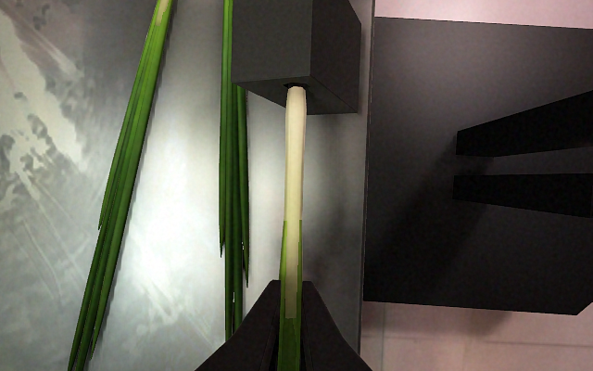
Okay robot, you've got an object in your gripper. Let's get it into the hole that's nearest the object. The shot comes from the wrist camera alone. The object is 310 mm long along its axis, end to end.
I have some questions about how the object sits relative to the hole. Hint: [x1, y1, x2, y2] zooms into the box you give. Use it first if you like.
[250, 50, 350, 150]
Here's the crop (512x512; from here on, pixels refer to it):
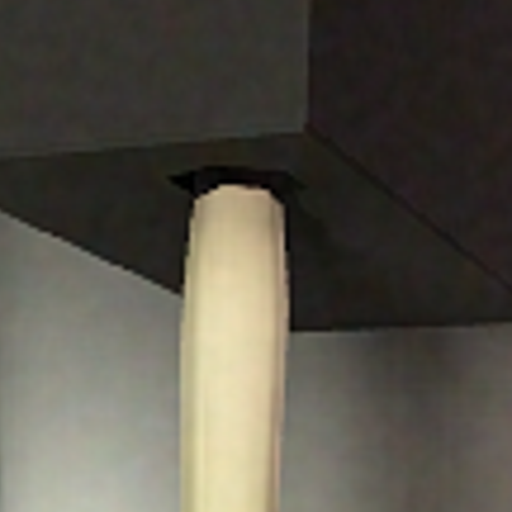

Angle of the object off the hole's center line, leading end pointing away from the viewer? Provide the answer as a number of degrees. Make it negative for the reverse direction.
11

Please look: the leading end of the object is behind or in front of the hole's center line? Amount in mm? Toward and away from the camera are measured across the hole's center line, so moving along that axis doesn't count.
0.1 mm in front
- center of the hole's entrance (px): (238, 183)
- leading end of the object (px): (239, 187)
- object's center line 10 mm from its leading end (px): (234, 326)
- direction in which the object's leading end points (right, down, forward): [0.03, -0.99, 0.17]
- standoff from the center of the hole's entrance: 0.2 mm
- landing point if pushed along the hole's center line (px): (239, 183)
